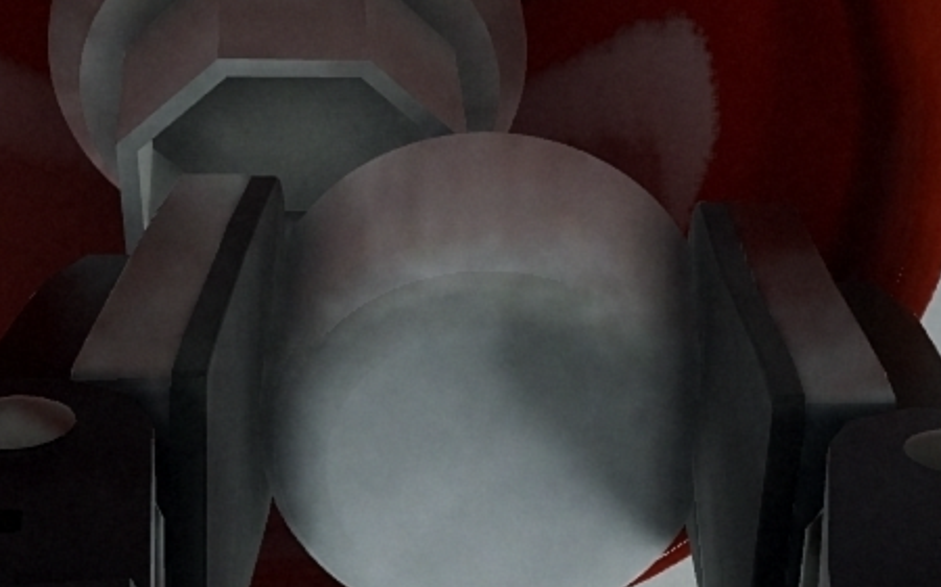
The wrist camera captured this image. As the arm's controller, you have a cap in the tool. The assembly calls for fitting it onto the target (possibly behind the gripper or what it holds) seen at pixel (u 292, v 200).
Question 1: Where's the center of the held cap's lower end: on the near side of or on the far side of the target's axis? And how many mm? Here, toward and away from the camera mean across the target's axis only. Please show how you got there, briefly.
Leading end at (488, 342), target at (292, 200)
Gap along the axis ≈ 9.9 mm
Pushed straight on, it lands at (475, 252)
Its miss has a component of 65.8 px to the far side
Scale that way ≈ 10.4 px/mm
Offset = 65.8 / 10.4 = 6.3 mm
=> far side, 6.3 mm
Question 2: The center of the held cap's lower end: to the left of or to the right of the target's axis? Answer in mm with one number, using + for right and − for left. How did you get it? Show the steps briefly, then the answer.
Leading end at (488, 342), target at (292, 200)
Gap along the axis ≈ 9.9 mm
Pushed straight on, it lands at (475, 252)
Its miss has a component of 177.7 px right
Scale that way ≈ 13.58 px/mm
Offset = 177.7 / 13.58 = 13.1 mm
=> 13.1
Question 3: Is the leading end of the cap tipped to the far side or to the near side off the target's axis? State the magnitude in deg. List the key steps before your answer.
If it were straight, the cap would be seen about 44° from end-on
It's seen about 28° from end-on
Its back end leans 44 - 28 = 16° to the near side, so its leading end points to the far side
=> far side, 16°
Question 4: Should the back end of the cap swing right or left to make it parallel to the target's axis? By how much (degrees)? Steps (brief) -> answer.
Leading end at (488, 342)
10 mm back along its center line: (488, 412)
If it were straight, that would be at (502, 443)
The difference has a component of 13.0 px left
At about 14.9 px/mm, that's 13.0 / 14.9 = 0.9 mm
Its back end leans asin(0.9 / 10) = 5° that way, so its leading end points right
=> right, 5°
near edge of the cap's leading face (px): (482, 132)
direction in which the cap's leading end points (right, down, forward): [-0.05, -0.47, 0.88]
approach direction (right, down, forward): [-0.14, -0.69, 0.71]
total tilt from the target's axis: 17°
